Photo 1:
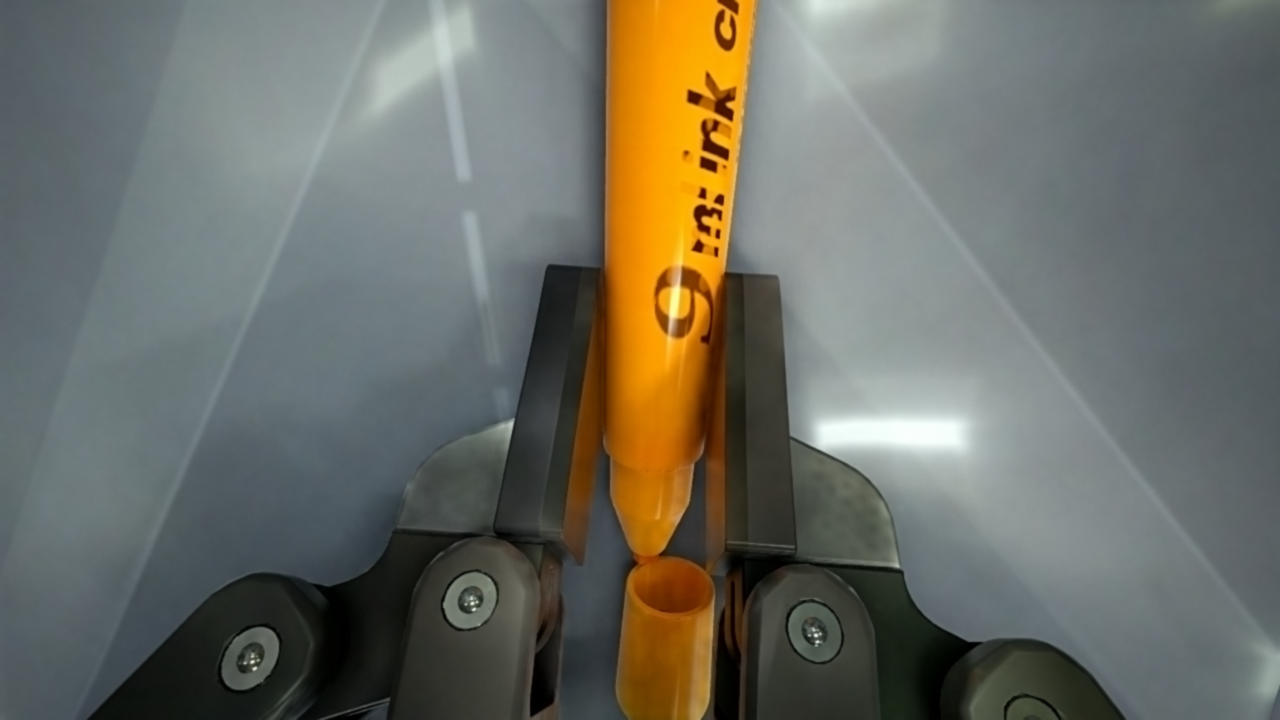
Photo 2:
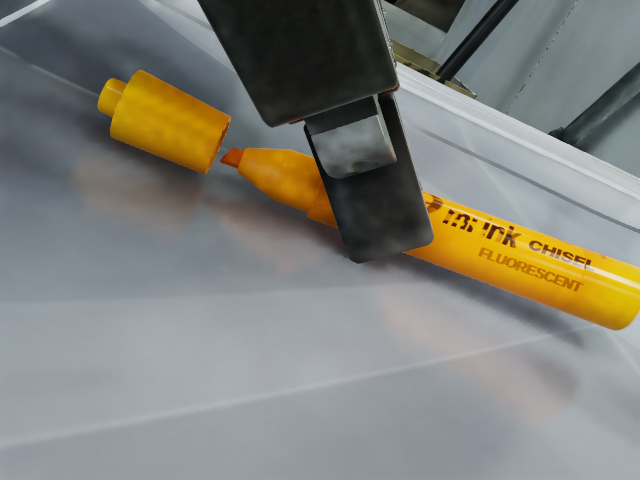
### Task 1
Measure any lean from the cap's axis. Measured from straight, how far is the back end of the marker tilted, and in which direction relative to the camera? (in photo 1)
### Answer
5°, toward the camera
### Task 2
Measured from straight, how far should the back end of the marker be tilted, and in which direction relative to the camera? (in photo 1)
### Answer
5°, away from the camera
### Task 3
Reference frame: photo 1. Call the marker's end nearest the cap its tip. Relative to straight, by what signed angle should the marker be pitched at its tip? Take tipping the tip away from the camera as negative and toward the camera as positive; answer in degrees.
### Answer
+5°
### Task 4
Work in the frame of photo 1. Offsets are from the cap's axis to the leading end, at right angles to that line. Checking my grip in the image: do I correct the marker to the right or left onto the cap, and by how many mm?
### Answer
Right, 4.4 mm
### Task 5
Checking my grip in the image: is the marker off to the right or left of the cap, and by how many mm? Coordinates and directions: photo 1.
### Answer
Left, 4.4 mm
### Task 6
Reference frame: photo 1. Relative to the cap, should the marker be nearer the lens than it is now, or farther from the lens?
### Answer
Nearer
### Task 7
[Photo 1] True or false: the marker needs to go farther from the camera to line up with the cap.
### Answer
False
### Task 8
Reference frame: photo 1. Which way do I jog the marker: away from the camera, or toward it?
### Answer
toward
